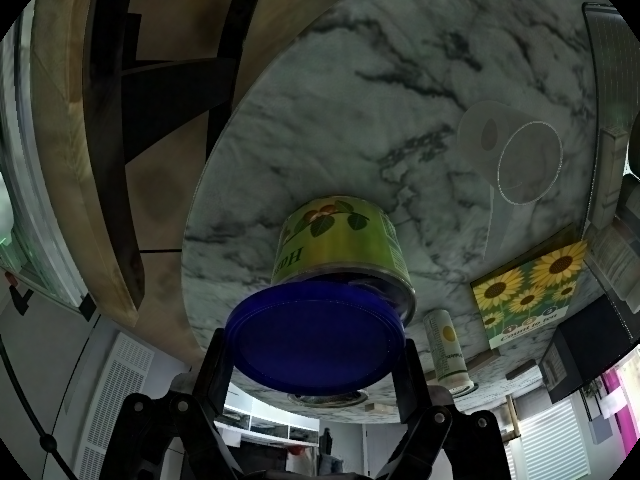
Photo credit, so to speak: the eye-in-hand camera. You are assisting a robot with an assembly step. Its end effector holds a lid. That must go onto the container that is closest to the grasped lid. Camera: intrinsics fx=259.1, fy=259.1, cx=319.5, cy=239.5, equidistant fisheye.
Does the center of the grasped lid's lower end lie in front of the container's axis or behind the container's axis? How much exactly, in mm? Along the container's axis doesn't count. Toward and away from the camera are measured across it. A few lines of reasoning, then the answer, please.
Leading end at (313, 347), container at (341, 319)
Gap along the axis ≈ 20.3 mm
Pushed straight on, it lands at (314, 313)
Its miss has a component of 6.0 px toward the viewer
Scale that way ≈ 1.02 px/mm
Offset = 6.0 / 1.02 = 5.9 mm
So: 5.9 mm in front
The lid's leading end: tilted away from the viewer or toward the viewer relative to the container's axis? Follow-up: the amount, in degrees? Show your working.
Leading end at (313, 347)
10 mm back along its center line: (313, 364)
If it were straight, that would be at (313, 366)
The difference has a component of 1.1 px toward the viewer
At about 0.82 px/mm, that's 1.1 / 0.82 = 1.3 mm
Its back end leans asin(1.3 / 10) = 7° that way, so its leading end points away from the viewer
So: 7 degrees away
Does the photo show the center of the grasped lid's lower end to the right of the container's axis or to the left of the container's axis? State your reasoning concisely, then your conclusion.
Leading end at (313, 347), container at (341, 319)
Gap along the axis ≈ 20.3 mm
Pushed straight on, it lands at (314, 313)
Its miss has a component of 27.0 px to the left
Scale that way ≈ 1.86 px/mm
Offset = 27.0 / 1.86 = 14.5 mm
So: Left
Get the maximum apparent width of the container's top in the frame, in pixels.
153
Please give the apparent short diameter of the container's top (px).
86
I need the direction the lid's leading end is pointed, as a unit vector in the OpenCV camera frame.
[0.01, -0.52, 0.85]
